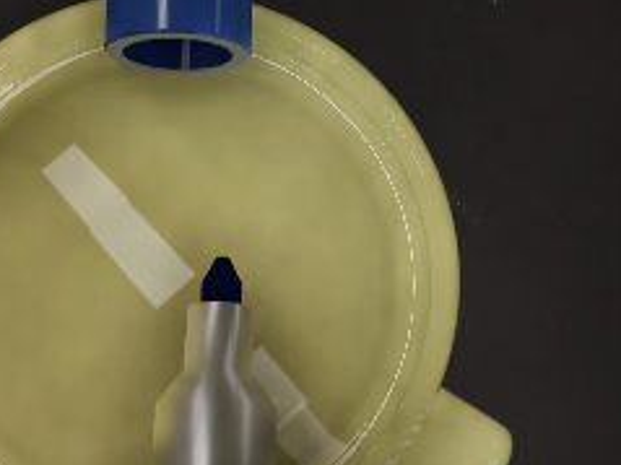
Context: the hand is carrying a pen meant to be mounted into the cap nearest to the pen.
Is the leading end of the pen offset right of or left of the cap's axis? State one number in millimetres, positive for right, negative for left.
6.1
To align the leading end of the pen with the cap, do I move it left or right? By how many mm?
Left, 6.1 mm
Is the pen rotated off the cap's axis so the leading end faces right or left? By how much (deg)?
Right, 1°
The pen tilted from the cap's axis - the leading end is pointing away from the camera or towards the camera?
Away
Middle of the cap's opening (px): [177, 55]
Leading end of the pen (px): [222, 255]
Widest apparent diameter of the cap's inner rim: 110 px
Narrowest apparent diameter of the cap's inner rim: 31 px
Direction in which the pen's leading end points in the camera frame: [0.06, -0.89, 0.45]
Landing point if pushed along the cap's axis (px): [228, 56]
